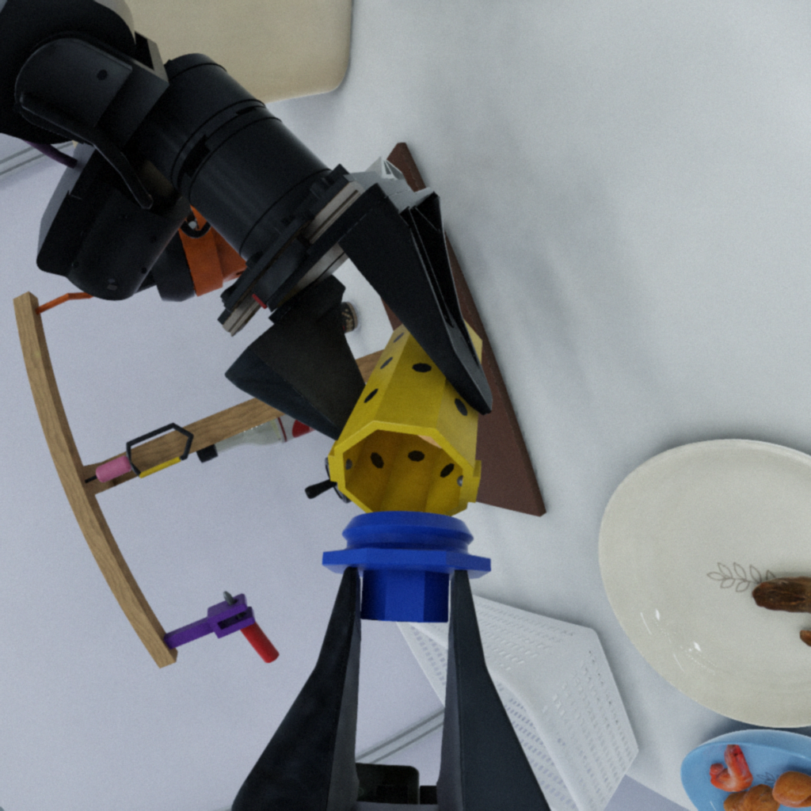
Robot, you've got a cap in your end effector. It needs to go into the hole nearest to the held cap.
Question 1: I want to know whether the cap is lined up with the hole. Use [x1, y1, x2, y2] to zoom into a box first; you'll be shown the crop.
[210, 350, 530, 670]
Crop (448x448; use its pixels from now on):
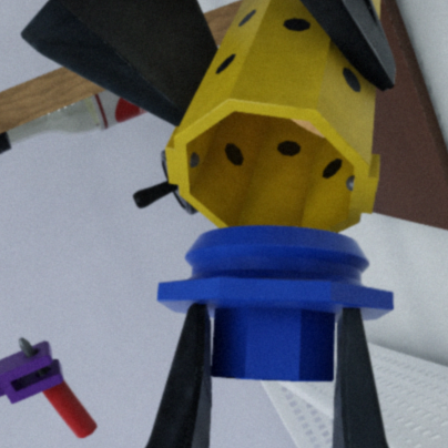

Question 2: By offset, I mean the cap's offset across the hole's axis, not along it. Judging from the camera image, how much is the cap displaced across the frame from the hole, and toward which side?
5.3 mm toward the right

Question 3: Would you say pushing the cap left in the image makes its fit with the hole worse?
No

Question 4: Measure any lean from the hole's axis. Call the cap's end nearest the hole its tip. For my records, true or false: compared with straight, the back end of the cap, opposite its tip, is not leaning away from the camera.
False

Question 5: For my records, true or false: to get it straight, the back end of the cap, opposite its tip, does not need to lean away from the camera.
True

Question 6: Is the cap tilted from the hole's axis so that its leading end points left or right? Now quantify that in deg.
11 deg left

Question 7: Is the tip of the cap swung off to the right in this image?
No.

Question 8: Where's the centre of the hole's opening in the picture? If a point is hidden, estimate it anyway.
(268, 183)

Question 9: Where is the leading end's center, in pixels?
(277, 244)

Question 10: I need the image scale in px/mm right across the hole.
4.2

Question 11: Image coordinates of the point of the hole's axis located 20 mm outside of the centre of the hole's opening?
(251, 245)

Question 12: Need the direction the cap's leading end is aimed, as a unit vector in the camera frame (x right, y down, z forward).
[0.04, -0.88, 0.48]

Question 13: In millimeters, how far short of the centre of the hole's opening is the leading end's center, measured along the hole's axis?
18.7 mm

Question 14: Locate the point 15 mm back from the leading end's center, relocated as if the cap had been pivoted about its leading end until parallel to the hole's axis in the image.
(264, 300)

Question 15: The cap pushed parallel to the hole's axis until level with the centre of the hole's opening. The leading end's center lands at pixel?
(291, 186)
